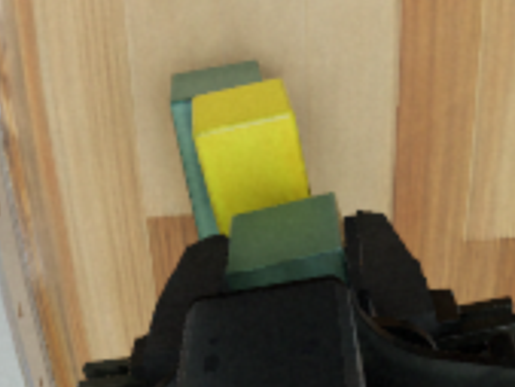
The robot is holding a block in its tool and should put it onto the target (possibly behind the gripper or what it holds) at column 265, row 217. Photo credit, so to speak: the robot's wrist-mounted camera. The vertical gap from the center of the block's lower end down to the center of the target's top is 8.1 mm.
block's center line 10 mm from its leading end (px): (295, 266)
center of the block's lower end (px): (295, 247)
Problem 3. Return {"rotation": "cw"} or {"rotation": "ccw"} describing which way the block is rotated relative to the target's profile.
{"rotation": "ccw"}
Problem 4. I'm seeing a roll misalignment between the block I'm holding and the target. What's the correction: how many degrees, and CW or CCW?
3.5° CW
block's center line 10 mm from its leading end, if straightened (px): (299, 266)
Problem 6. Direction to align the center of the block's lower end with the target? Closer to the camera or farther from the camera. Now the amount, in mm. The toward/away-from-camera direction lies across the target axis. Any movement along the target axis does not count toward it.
6.7 mm closer
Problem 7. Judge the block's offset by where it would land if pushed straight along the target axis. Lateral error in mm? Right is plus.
6.3 mm
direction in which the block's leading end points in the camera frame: [-0.01, -0.47, 0.88]
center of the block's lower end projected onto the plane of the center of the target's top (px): (291, 232)
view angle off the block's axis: 31.4°
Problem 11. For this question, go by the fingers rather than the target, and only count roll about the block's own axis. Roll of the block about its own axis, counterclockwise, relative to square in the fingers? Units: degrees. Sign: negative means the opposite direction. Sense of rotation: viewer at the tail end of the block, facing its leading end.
3.7
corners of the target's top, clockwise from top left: (190, 133), (294, 109), (331, 291), (240, 312)
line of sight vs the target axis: 29.4°
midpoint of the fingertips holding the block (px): (294, 260)
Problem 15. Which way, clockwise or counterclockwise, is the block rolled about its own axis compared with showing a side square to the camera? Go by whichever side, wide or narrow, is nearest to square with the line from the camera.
counterclockwise
